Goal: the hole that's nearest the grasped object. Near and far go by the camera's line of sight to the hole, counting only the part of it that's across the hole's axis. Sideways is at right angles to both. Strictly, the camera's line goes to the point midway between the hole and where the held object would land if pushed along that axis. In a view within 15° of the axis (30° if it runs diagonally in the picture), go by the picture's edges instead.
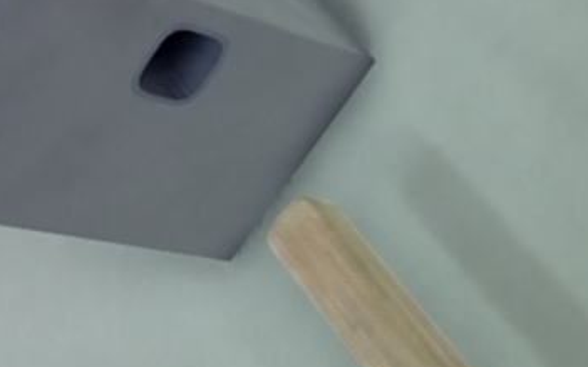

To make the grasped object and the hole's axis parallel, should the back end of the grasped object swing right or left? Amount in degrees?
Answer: 1° left
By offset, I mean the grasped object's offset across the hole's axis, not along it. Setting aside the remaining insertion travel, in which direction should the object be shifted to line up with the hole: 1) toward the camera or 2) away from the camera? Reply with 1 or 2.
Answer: 1
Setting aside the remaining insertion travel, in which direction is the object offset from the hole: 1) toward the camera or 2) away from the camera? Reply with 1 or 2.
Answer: 2
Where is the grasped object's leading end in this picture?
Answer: (295, 216)
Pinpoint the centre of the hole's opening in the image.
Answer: (181, 65)
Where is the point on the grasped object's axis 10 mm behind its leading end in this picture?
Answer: (344, 277)
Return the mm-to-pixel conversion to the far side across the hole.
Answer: 5.9
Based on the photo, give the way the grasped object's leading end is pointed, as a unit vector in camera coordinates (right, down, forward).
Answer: [-0.53, -0.64, 0.56]
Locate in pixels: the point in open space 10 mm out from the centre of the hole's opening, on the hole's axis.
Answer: (221, 118)
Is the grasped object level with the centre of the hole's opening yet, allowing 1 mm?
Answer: no
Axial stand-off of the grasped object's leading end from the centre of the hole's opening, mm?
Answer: 23 mm
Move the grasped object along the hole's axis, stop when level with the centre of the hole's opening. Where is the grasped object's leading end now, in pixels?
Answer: (197, 87)
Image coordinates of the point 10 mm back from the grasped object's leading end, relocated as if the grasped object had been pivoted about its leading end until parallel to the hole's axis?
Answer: (342, 278)
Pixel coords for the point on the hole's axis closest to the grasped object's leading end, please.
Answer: (280, 195)
